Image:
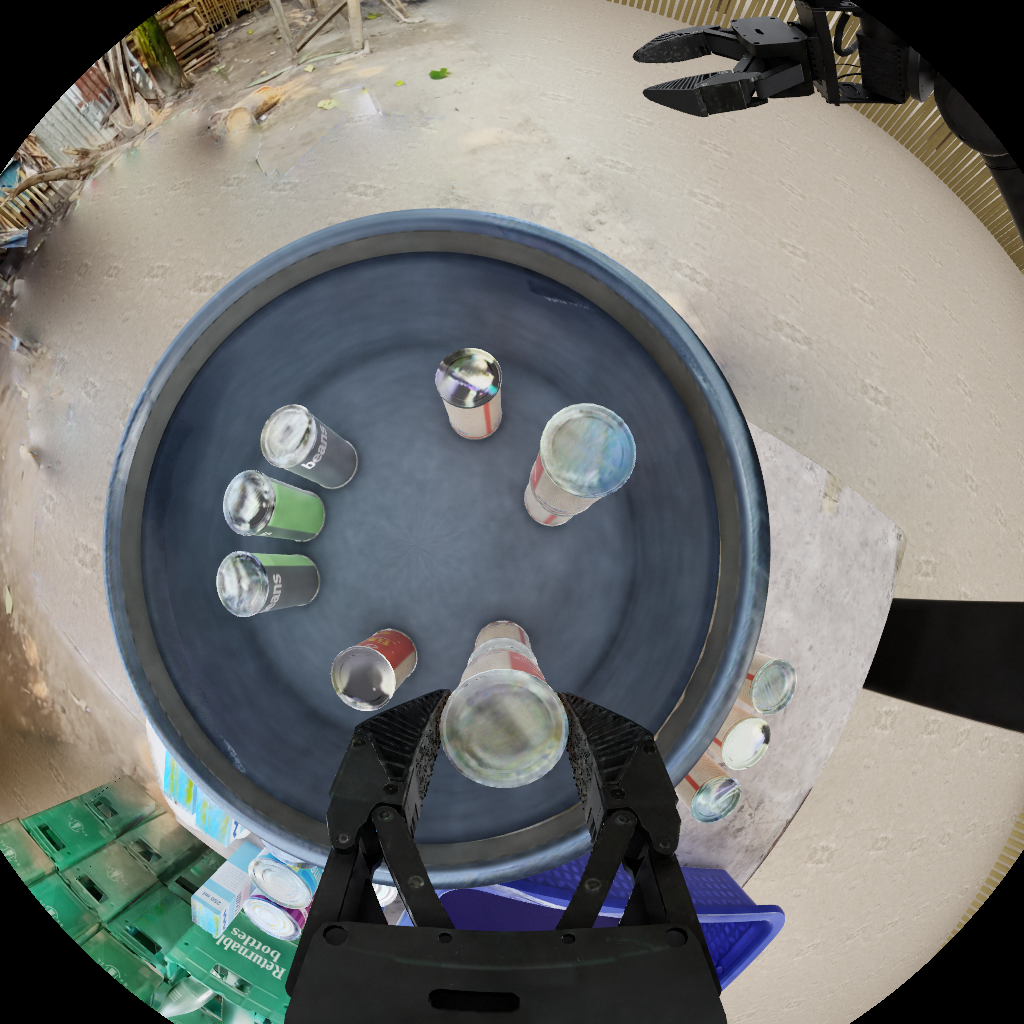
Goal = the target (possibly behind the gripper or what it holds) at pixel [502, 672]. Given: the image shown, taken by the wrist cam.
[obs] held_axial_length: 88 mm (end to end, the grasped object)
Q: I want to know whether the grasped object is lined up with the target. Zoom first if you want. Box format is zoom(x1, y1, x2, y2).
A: zoom(390, 600, 590, 800)
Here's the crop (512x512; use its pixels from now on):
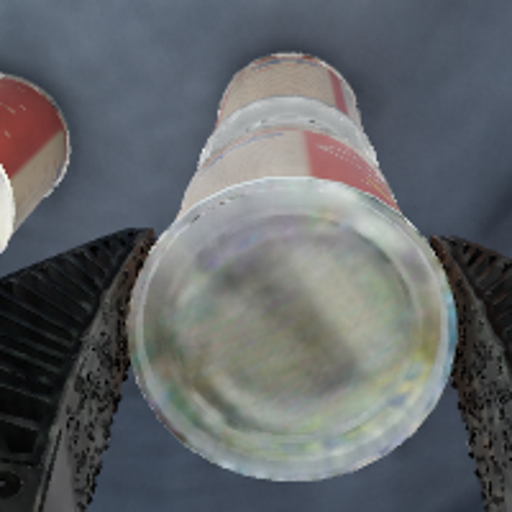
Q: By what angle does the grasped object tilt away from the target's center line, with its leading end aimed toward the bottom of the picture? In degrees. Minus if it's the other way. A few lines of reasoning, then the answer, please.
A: Leading end at (288, 229)
50 mm back along its center line: (290, 279)
If it were straight, that would be at (288, 306)
The difference has a component of 26.4 px toward the top of the picture
At about 4.81 px/mm, that's 26.4 / 4.81 = 5.5 mm
Its back end leans asin(5.5 / 50) = 6° that way, so its leading end points toward the bottom of the picture
=> 6
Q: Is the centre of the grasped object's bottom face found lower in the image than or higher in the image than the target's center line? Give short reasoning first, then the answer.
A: Leading end at (288, 229), target at (288, 184)
Gap along the axis ≈ 49.7 mm
Pushed straight on, it lands at (289, 176)
Its miss has a component of 8.3 px toward the top of the picture
Scale that way ≈ 3.41 px/mm
Offset = 8.3 / 3.41 = 2.4 mm
=> Higher
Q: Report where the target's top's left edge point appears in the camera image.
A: (195, 183)
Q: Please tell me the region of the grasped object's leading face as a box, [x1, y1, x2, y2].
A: [179, 123, 397, 331]
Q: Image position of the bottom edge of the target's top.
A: (288, 270)
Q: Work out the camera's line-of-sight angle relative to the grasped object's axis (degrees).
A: 11
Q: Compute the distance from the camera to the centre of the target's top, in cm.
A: 30.7 cm
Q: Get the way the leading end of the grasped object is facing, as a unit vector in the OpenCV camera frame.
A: [-0.03, 0.22, 0.97]
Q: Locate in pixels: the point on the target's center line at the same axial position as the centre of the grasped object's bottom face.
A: (287, 239)
